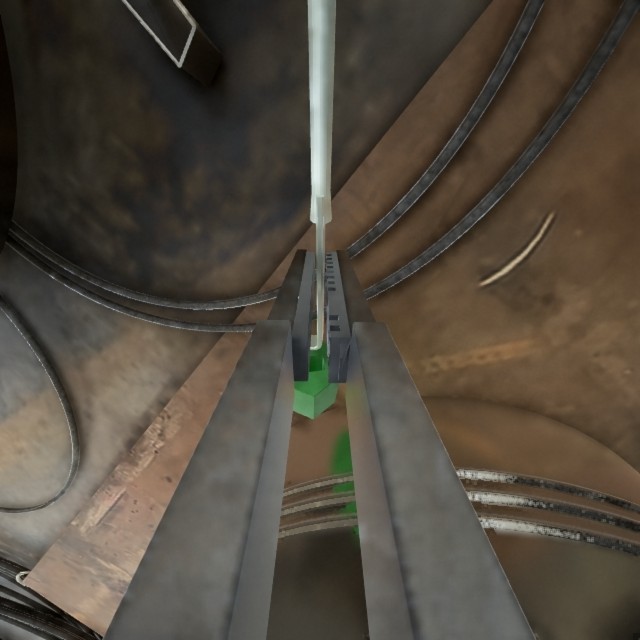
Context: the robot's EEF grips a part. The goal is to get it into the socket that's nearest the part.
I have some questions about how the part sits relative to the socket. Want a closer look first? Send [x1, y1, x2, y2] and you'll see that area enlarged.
[250, 330, 350, 430]
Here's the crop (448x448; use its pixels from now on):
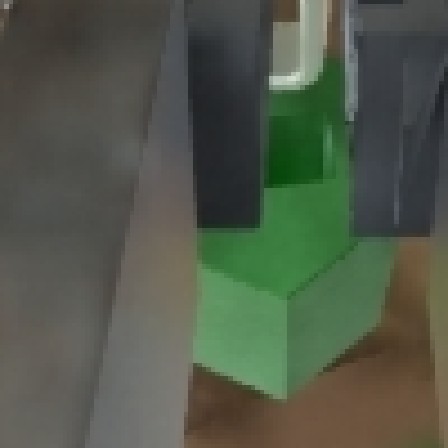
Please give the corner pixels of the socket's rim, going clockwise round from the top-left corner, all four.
(197, 126), (326, 110), (338, 179), (204, 196)
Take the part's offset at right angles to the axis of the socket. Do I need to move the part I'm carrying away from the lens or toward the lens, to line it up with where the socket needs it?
I need to move it toward the lens.
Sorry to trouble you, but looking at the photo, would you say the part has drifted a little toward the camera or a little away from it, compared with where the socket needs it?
away
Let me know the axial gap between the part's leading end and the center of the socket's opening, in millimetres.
17.3
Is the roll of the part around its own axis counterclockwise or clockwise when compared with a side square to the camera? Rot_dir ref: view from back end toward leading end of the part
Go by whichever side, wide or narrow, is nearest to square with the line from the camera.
Clockwise
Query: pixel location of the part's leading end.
(257, 60)
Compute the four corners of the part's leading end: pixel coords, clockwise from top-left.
(209, 26), (316, 35), (308, 95), (196, 86)
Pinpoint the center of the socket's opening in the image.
(266, 152)
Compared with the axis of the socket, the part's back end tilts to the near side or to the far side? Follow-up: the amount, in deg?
8° to the far side
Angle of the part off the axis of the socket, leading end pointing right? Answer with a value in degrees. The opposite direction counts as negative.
1
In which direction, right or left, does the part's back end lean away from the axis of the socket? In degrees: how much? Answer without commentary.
1° left
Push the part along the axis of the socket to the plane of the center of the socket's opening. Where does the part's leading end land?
(259, 130)
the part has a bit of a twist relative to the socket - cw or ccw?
cw
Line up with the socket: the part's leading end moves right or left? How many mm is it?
0.9 mm right
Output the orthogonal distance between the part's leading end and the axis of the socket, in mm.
3.2
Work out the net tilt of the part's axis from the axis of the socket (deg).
8
